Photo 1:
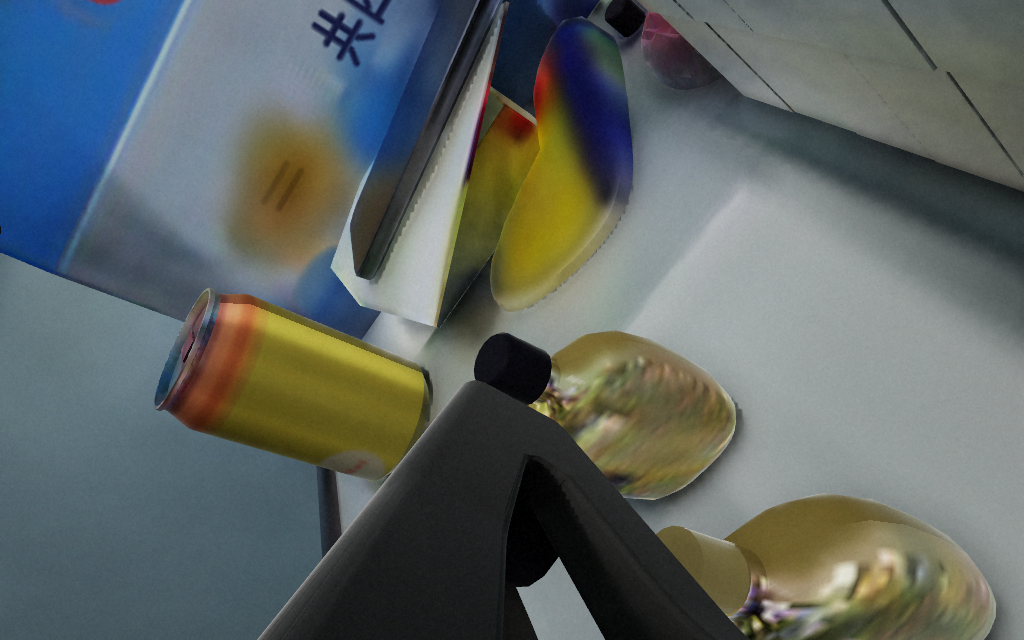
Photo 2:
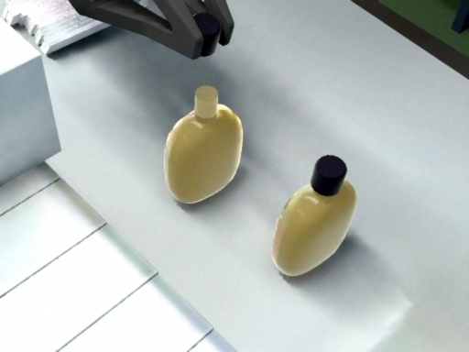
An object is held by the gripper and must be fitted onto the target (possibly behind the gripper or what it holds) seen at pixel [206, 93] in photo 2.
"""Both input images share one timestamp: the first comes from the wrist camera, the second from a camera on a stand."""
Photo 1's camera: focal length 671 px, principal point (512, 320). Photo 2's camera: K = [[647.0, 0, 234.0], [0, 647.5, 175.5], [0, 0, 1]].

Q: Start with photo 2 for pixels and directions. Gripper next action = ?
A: Swing the object's tail end 6.4 deg left and 7.1 deg to the far side, pivoting on its leading end. Shift the object 0.0039 m right and 0.0008 m to the near side. Then guide it straight on.
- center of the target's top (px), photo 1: (672, 564)
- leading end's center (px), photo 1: (538, 526)
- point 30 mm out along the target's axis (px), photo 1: (521, 520)
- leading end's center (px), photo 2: (200, 45)
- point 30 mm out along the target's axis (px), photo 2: (209, 47)
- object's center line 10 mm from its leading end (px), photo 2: (203, 29)
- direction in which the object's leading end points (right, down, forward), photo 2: [-0.18, 0.51, 0.84]
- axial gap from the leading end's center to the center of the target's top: 0.0302 m
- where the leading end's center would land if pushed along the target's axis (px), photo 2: (198, 92)
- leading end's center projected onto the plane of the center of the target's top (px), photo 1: (692, 571)
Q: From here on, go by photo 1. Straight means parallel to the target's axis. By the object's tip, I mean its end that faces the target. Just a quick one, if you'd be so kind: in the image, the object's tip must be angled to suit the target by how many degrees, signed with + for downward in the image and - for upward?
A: -5.9°
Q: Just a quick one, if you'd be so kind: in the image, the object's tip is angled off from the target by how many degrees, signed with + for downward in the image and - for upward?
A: +5.9°
